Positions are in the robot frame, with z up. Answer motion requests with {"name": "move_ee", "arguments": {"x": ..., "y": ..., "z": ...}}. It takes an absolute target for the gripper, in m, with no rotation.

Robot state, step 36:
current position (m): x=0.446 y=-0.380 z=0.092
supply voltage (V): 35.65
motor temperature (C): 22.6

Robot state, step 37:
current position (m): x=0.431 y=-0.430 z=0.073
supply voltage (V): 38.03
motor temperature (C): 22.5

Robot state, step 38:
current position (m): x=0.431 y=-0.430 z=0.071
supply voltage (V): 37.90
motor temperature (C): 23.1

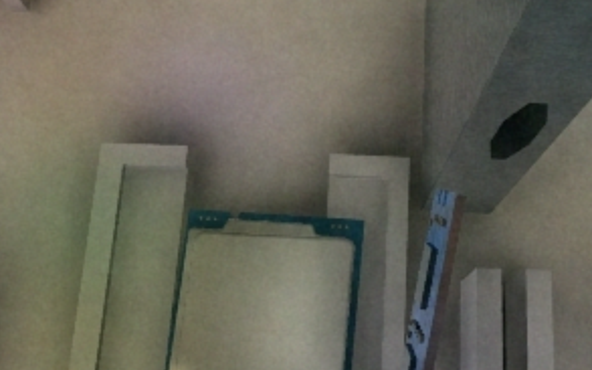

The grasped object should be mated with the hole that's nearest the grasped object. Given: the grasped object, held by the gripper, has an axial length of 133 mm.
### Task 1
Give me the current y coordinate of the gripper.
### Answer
-0.430 m
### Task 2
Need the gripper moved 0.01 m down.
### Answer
{"name": "move_ee", "arguments": {"x": 0.431, "y": -0.430, "z": 0.061}}
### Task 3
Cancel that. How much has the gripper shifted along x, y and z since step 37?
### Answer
x=0.000 y=0.000 z=-0.002
